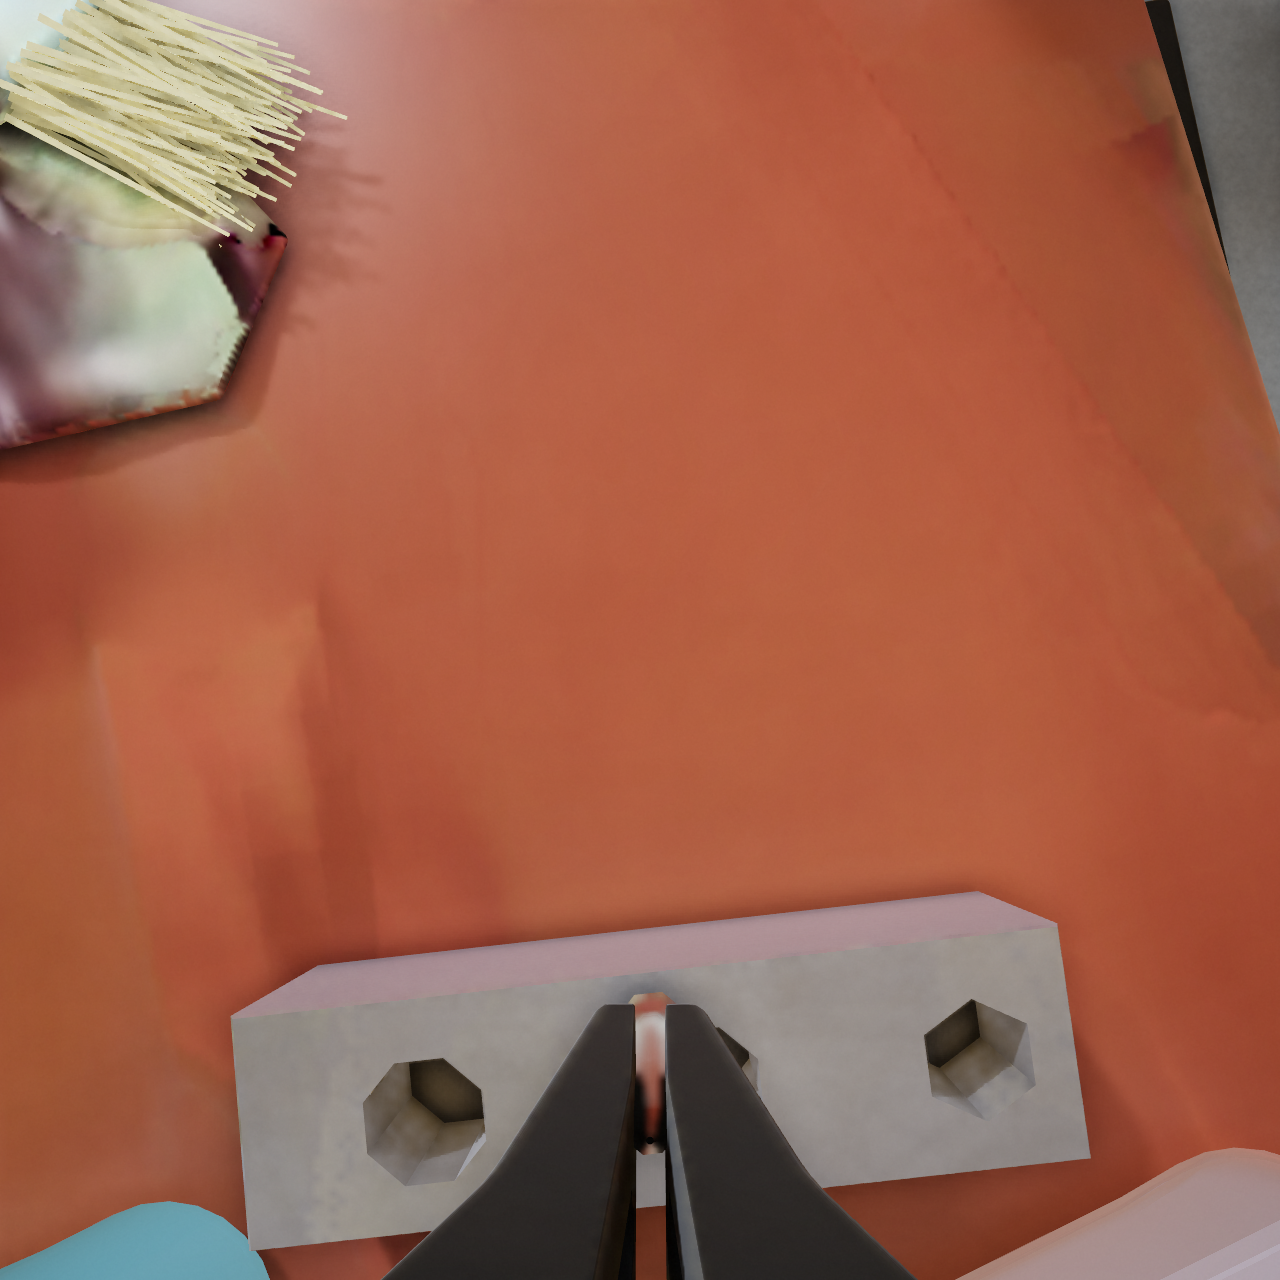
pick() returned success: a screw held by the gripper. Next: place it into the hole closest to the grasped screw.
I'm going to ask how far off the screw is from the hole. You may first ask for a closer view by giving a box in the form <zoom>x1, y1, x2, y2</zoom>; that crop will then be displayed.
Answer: <zoom>380, 730, 860, 1210</zoom>
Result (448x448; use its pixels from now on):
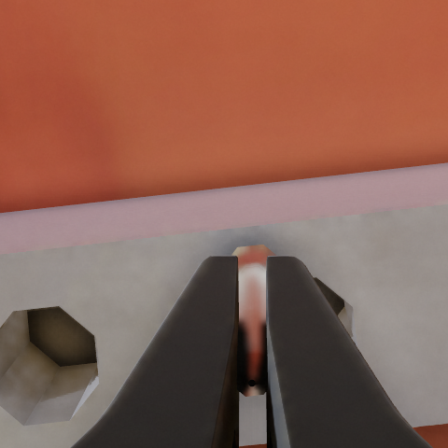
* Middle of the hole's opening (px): (300, 336)
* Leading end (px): (253, 276)
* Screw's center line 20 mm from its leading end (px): (253, 315)
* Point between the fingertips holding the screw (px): (252, 308)
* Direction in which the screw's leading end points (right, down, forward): [0.01, 0.10, 0.99]
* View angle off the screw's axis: 10.9°
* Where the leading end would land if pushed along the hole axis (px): (254, 273)

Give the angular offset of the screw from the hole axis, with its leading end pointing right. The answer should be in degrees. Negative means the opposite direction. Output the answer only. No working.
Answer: -0.4

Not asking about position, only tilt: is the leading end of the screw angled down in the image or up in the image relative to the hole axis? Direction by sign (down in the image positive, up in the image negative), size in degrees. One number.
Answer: 0.4

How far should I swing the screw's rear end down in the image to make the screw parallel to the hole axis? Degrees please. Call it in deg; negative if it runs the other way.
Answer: 0.4

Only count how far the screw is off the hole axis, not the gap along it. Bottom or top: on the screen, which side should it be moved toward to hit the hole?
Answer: bottom
